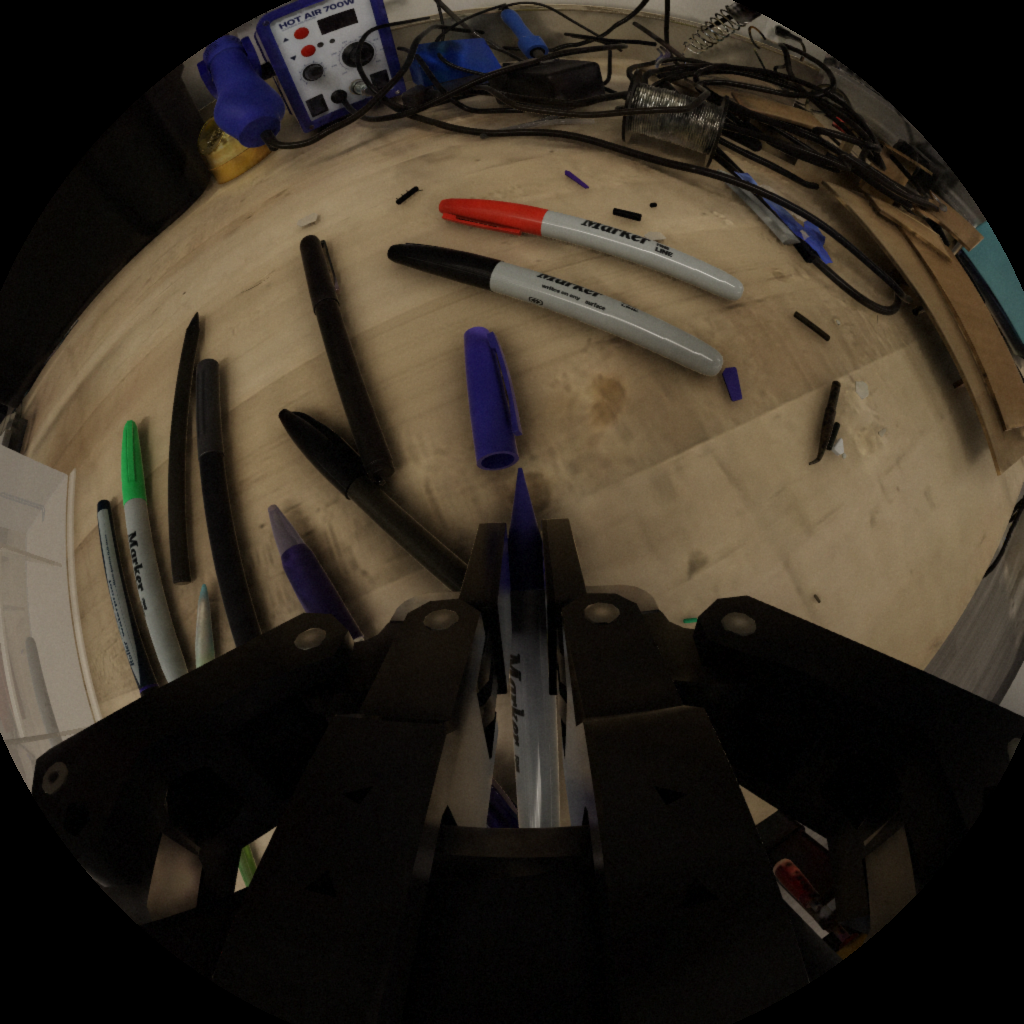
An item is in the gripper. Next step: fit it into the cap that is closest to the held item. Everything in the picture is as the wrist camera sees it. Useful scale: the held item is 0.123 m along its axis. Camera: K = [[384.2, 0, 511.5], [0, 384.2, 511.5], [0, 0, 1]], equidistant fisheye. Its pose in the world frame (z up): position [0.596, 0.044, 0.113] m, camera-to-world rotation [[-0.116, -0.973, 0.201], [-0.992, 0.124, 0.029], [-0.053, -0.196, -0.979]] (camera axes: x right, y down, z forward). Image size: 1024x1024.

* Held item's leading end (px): (520, 467)
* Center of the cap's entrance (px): (497, 461)
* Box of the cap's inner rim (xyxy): [480, 453, 514, 468]
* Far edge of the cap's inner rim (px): (499, 468)
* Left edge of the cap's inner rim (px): (481, 464)
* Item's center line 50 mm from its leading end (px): (531, 663)
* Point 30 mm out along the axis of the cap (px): (516, 568)
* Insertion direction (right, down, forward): [-0.16, -0.94, 0.30]
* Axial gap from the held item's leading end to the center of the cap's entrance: 0.5 cm
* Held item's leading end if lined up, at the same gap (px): (500, 476)
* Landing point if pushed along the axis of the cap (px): (517, 452)
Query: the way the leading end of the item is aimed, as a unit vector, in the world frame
[1.00, -0.06, -0.06]
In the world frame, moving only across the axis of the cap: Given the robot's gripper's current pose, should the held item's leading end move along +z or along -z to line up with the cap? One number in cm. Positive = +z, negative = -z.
-0.3
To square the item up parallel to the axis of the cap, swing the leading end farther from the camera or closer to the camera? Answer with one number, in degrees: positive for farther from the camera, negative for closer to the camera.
2
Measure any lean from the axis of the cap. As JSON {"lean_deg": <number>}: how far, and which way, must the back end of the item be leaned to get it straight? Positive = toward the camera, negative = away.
{"lean_deg": 2}
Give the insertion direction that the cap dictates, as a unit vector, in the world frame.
[0.99, 0.05, -0.10]
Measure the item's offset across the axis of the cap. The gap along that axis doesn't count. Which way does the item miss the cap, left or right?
right
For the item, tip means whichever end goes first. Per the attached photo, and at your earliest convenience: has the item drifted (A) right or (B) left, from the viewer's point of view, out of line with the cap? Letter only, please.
A
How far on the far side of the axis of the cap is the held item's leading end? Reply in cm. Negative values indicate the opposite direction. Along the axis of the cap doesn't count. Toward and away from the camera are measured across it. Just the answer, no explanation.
-0.3
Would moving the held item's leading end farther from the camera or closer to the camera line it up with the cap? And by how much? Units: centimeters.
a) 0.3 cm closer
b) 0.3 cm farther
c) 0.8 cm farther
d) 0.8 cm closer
b
